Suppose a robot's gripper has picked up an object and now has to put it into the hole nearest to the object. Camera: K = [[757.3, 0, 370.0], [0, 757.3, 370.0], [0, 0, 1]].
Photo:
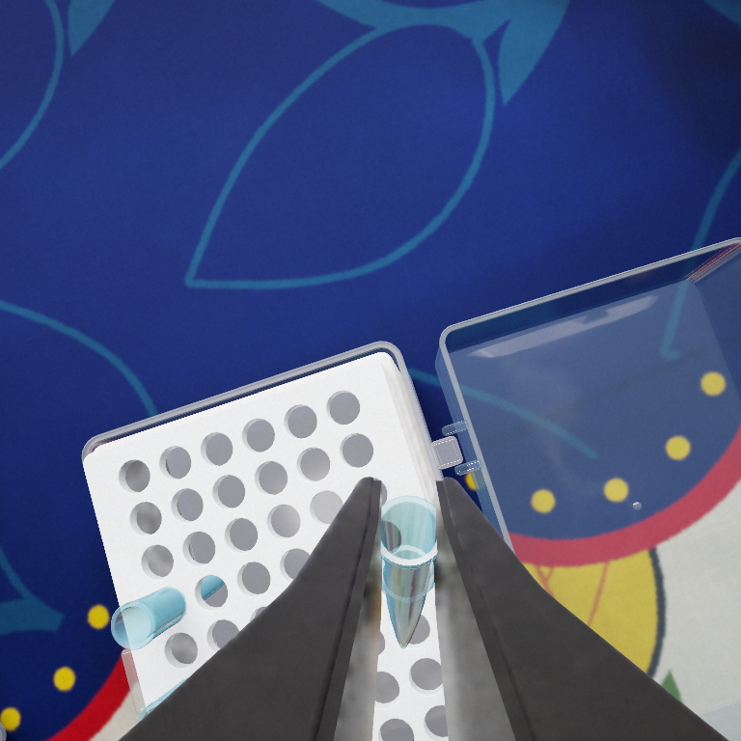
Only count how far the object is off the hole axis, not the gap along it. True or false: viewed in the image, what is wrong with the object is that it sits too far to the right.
False

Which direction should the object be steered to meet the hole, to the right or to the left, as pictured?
It should be steered to the right.

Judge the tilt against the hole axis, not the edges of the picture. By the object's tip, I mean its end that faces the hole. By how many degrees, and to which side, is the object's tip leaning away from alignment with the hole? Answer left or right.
5 degrees, left

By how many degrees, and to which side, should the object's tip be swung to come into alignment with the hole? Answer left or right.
5 degrees, right

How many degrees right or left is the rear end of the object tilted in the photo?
5° right.

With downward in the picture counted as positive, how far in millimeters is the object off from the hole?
+1 mm

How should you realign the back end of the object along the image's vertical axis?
Tilt it down

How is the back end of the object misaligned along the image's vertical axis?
Tilted up

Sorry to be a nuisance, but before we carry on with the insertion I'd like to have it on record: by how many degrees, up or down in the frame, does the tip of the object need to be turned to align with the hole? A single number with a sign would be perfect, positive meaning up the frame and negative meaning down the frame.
+25°
